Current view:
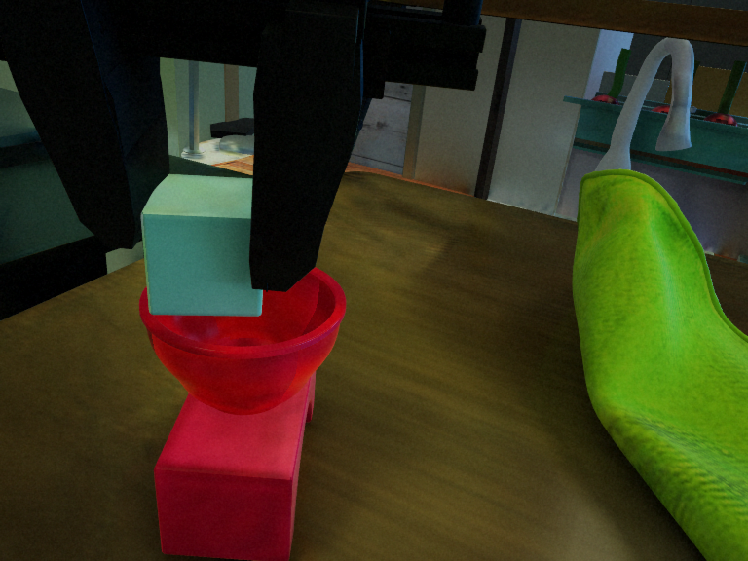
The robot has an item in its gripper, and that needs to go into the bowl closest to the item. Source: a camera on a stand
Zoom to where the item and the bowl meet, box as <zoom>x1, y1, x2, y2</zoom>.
<zoom>0, 110, 430, 540</zoom>
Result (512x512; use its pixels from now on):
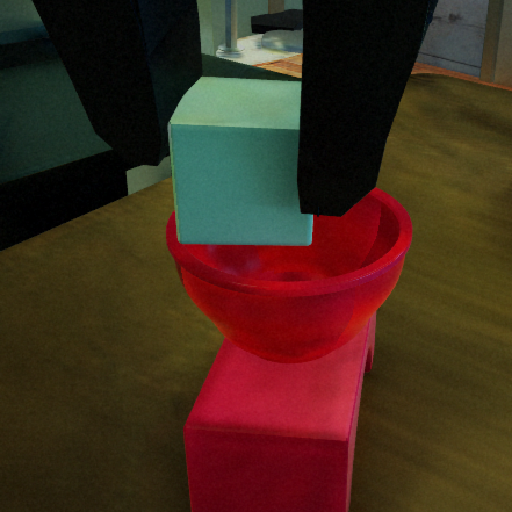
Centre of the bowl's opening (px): (293, 220)
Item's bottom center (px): (252, 214)
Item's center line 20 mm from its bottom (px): (249, 116)
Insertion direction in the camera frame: [-0.10, 0.89, 0.45]
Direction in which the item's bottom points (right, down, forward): [-0.11, 0.88, 0.47]
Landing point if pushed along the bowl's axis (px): (252, 226)

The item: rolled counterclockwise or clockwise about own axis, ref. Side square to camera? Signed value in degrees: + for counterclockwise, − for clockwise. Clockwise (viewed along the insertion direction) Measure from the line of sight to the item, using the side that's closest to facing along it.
-6

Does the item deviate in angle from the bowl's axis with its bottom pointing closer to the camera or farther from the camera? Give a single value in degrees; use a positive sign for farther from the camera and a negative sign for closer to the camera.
1

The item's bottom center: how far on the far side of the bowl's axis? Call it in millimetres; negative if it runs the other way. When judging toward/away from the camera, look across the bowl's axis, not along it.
-1.8

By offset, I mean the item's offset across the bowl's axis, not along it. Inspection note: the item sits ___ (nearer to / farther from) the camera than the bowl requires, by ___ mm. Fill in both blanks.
Nearer to, 1.8 mm

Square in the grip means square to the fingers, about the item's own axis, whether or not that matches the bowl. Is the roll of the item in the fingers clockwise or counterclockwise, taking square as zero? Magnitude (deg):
Counterclockwise, 8 degrees
